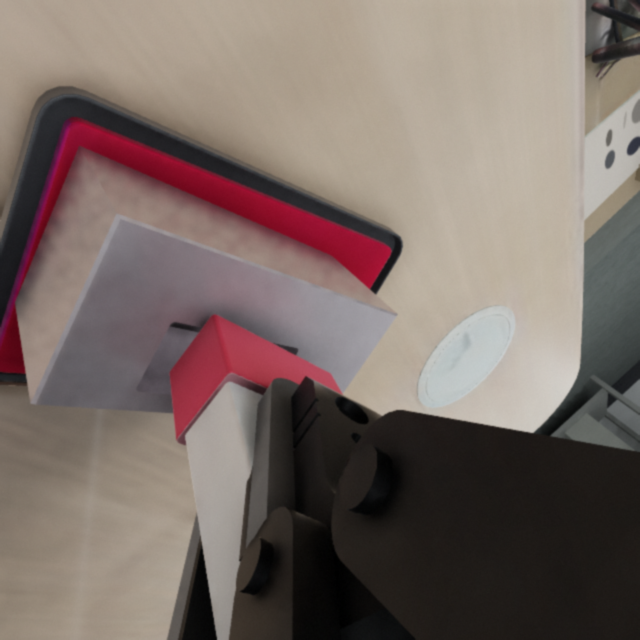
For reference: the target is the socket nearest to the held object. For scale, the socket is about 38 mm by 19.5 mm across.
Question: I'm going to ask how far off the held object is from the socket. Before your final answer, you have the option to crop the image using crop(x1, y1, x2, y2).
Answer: crop(90, 200, 410, 520)
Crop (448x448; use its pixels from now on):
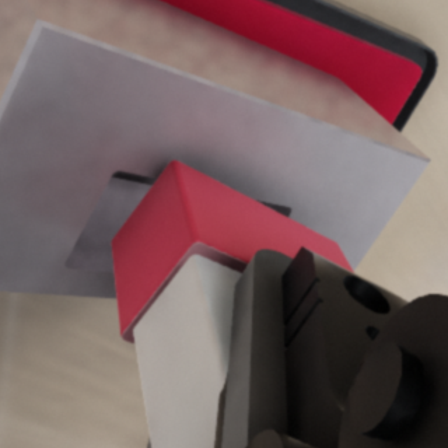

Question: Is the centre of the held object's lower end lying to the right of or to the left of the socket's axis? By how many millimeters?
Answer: 5.6 mm right

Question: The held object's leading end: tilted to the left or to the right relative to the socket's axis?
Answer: right

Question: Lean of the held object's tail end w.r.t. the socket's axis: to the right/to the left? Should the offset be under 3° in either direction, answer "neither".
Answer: left

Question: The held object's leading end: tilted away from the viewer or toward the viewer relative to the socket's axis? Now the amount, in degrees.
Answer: 11° away

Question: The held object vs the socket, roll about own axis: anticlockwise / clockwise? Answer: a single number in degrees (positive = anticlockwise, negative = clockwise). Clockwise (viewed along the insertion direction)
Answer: -7

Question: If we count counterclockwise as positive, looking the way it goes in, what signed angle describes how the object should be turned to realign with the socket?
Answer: 7°

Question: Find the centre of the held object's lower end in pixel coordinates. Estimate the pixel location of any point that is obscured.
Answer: (232, 243)

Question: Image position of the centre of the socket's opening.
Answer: (188, 235)

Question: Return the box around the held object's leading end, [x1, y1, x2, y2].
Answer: [108, 157, 339, 313]

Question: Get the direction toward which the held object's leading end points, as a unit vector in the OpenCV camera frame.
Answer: [-0.32, -0.50, 0.81]

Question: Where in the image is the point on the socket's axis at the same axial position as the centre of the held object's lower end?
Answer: (201, 256)

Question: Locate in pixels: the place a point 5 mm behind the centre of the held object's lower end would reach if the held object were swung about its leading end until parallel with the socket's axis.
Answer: (244, 262)

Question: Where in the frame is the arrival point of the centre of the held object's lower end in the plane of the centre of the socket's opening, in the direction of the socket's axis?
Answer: (218, 222)
